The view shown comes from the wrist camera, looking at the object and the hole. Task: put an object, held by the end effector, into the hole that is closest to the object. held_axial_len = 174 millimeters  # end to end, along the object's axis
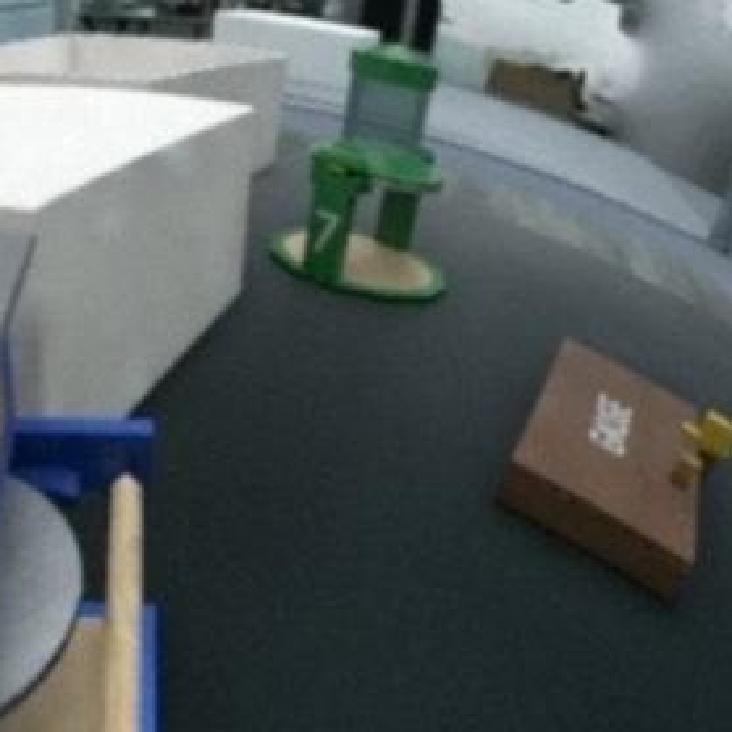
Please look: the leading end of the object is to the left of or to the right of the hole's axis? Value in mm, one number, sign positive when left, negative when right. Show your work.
Leading end at [126, 479], hole at [116, 462]
Gap along the axis ≈ 13.9 mm
Pushed straight in, it lands at [127, 451]
Its miss has a component of 10.5 px right
Scale that way ≈ 3.27 px/mm
Offset = 10.5 / 3.27 = 3.2 mm
Answer: -3.2
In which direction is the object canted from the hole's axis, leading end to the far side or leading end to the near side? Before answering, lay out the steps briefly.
If it were straight, the object would be seen about 39° from end-on
It's seen about 32° from end-on
Its tail end leans 39 - 32 = 7° to the near side, so its leading end points to the far side
Answer: Far side
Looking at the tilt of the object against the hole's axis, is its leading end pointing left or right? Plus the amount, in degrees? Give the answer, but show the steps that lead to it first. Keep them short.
Leading end at [126, 479]
50 mm back along its center line: [123, 589]
If it were straight, that would be at [122, 606]
The difference has a component of 0.4 px right
At about 4.09 px/mm, that's 0.4 / 4.09 = 0.1 mm
Its tail end leans asin(0.1 / 50) = 0° that way
Answer: 0°
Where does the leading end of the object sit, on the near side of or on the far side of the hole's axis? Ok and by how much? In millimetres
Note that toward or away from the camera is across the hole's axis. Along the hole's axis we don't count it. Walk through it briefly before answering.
Leading end at [126, 479], hole at [116, 462]
Gap along the axis ≈ 13.9 mm
Pushed straight in, it lands at [127, 451]
Its miss has a component of 11.3 px to the near side
Scale that way ≈ 2.55 px/mm
Offset = 11.3 / 2.55 = 4.4 mm
Answer: 4.4 mm to the near side
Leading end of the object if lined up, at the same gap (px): [115, 490]
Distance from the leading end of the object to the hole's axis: 5.4 mm
